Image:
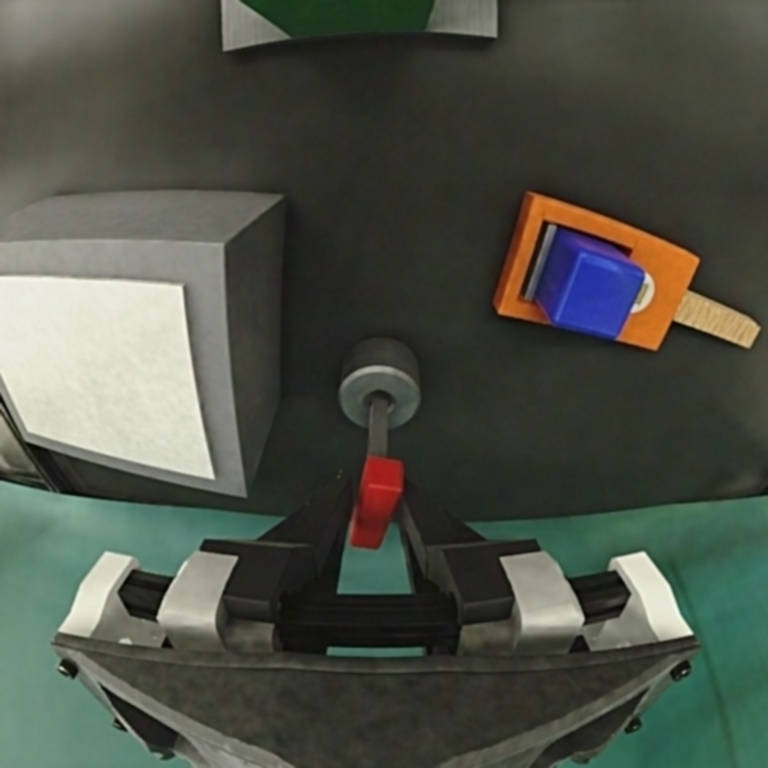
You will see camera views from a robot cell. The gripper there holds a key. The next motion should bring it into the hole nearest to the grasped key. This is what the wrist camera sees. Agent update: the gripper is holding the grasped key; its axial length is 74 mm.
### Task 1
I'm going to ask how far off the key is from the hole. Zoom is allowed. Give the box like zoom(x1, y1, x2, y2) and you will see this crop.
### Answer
zoom(330, 370, 430, 470)
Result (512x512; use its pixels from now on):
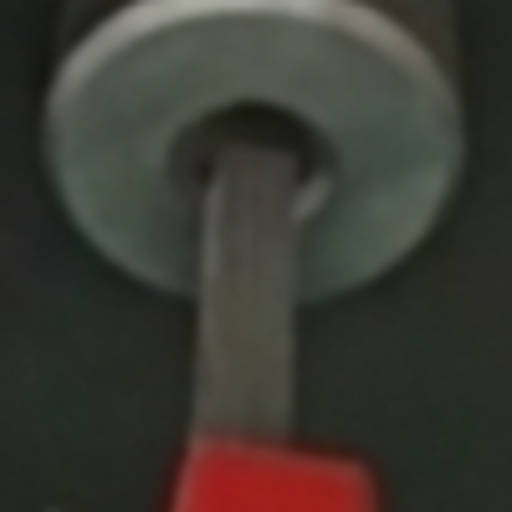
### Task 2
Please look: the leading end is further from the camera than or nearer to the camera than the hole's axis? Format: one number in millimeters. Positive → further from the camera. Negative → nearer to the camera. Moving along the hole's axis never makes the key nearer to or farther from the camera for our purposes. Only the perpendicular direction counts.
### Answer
0
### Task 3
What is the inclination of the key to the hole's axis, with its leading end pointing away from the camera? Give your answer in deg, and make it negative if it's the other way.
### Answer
1
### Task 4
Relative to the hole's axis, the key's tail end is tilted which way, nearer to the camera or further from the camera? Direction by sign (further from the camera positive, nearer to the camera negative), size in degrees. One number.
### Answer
-1
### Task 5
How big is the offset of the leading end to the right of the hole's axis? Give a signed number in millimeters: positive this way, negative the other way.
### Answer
0
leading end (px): (253, 173)
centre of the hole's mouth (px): (251, 166)
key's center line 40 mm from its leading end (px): (239, 462)
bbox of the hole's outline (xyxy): [172, 104, 331, 225]
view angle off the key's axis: 40°
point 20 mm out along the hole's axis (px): (244, 300)
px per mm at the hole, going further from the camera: 7.4
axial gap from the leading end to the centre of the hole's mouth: 1 mm
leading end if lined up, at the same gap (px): (251, 172)
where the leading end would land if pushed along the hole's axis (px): (253, 167)
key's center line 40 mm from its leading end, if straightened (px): (238, 466)
